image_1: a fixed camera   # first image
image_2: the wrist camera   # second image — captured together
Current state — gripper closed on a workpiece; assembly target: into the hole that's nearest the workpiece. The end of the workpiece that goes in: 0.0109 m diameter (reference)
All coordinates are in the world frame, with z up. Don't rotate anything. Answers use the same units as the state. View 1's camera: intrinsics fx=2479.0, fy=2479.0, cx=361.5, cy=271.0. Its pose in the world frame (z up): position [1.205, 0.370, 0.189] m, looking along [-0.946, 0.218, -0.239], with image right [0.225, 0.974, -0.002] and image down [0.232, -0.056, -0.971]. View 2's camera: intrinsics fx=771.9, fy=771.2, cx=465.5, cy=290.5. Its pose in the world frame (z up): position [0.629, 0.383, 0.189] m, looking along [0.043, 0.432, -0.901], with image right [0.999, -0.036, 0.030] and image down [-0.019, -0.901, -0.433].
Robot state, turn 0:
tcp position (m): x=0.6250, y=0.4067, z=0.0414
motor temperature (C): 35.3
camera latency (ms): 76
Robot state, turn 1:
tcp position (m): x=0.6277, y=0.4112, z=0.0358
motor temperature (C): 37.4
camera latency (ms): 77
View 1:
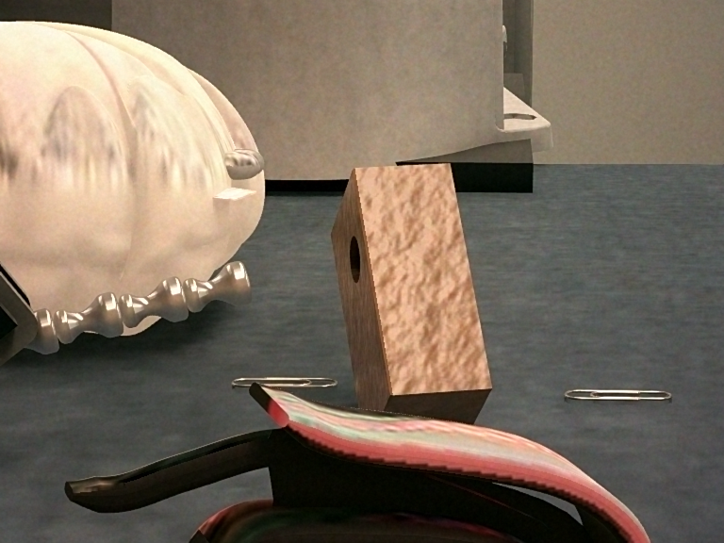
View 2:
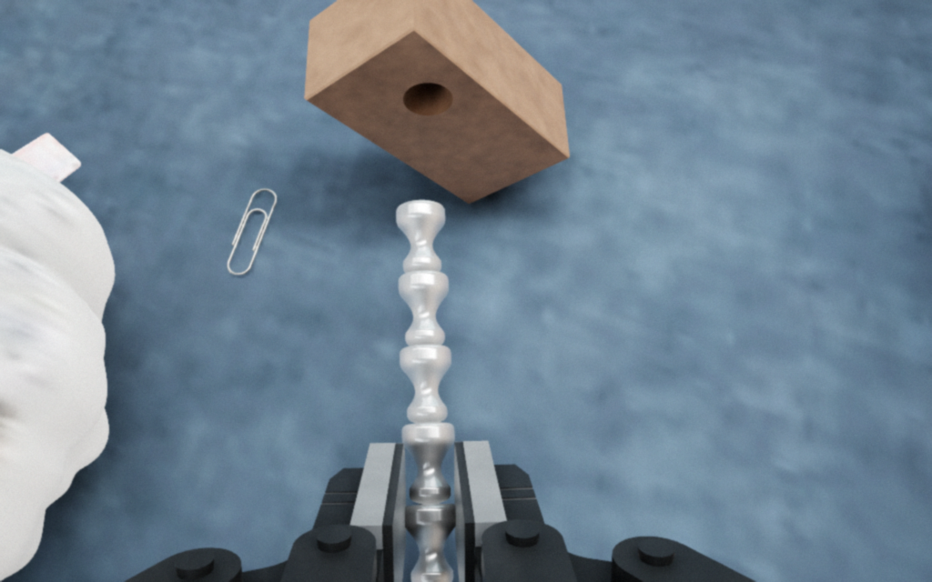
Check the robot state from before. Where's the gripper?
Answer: x=0.6277, y=0.4112, z=0.0358
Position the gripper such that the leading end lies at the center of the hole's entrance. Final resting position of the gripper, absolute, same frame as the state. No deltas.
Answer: x=0.6299, y=0.4378, z=0.0403
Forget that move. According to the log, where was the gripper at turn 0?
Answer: x=0.6250, y=0.4067, z=0.0414
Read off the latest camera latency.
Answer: 77 ms
